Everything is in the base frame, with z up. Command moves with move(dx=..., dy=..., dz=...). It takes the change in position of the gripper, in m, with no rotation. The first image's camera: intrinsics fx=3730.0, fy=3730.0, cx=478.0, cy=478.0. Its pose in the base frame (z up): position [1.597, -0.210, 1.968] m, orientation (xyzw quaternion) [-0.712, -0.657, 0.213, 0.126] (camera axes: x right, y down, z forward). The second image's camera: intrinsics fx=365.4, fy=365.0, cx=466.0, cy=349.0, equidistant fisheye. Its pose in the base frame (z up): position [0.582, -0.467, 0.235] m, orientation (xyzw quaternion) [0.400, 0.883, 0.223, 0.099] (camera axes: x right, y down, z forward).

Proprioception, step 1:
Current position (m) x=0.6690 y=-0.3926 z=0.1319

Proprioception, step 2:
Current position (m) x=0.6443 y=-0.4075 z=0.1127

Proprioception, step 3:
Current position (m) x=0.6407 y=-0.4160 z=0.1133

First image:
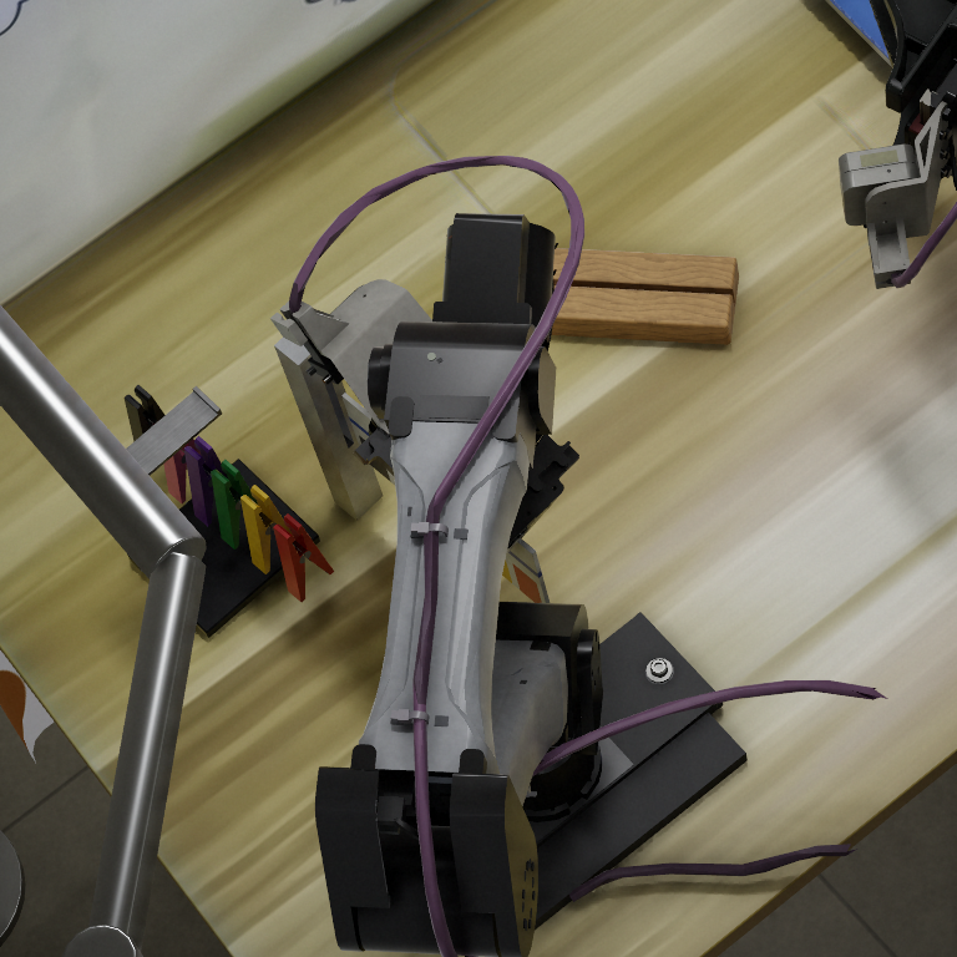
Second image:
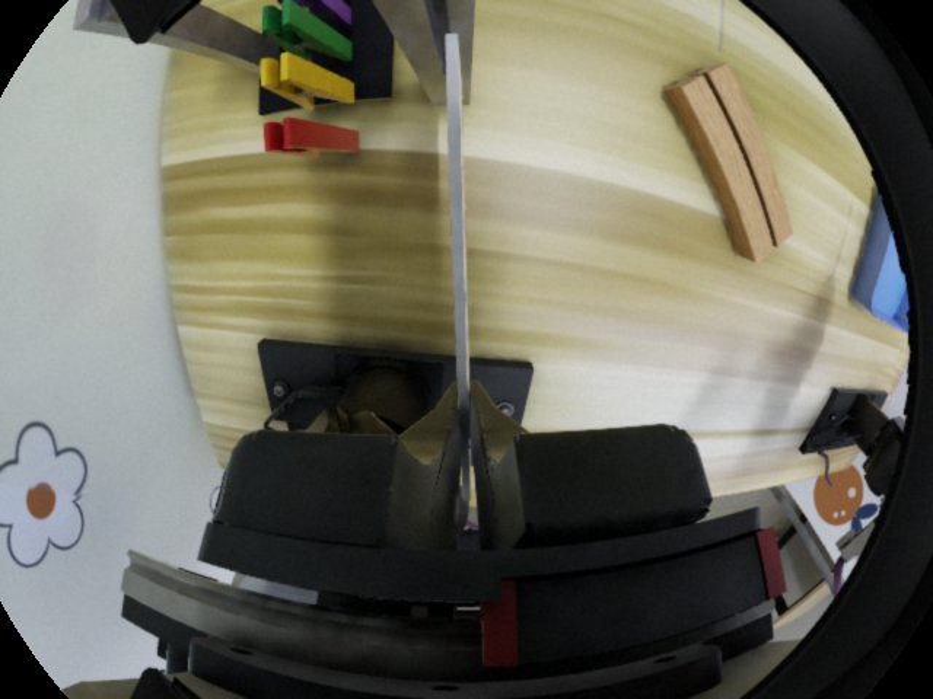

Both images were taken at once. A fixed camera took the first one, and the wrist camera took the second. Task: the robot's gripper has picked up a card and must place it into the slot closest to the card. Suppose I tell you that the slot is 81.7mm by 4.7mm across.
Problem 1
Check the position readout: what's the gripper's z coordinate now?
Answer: 0.1133
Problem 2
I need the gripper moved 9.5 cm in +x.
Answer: move(dx=0.0950, dy=0.0000, dz=0.0000)
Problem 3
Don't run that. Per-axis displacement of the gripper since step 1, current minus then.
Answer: x=-0.0283 y=-0.0234 z=-0.0186
